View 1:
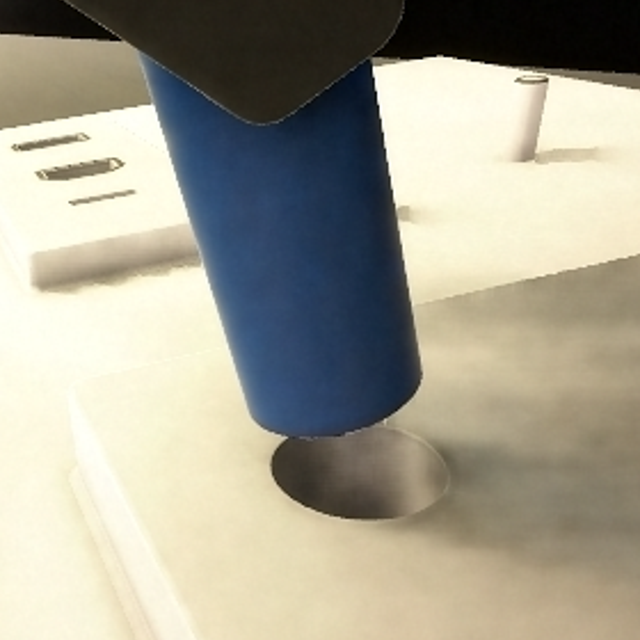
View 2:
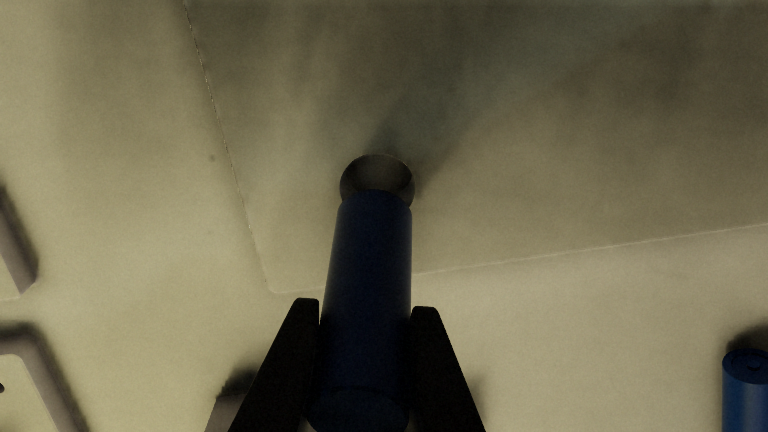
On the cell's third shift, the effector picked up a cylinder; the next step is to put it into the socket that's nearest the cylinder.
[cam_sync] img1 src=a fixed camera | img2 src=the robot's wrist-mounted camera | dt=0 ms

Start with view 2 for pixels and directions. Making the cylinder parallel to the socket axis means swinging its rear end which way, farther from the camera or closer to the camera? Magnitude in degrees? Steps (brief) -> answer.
If it were straight, the cylinder would be seen about 25° from end-on
It's seen about 40° from end-on
Its rear end leans 40 - 25 = 15° farther from the camera, so its leading end points closer to the camera
Answer: closer, 15 degrees
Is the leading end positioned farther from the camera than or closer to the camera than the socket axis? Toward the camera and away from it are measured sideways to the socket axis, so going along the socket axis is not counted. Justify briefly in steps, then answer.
View 2: leading end at [374, 217], socket at [377, 188]
View 1: leading end at [332, 390], socket at [357, 466]
Let g be the gap along the axis, d the offset away from view 2's camera, and s the offset to the right in view 2
s ≈ -0.1 mm
In view 2 it looks 6.2 mm out along the axis: 0.39 g + 0.92 d = 6.2
In view 1 it looks 6.9 mm out along the axis: 0.82 g - 0.19 d - 0.54 s = 6.9
Solving: g = 9.0 mm, d = 2.9 mm
Answer: farther
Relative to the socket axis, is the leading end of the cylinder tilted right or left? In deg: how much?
0 degrees
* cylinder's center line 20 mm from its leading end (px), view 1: [284, 189]
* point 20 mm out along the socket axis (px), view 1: [374, 278]
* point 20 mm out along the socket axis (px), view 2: [374, 228]
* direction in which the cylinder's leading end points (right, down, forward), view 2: [0.04, -0.63, 0.77]
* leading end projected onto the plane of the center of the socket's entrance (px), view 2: [375, 200]
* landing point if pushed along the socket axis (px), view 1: [327, 468]
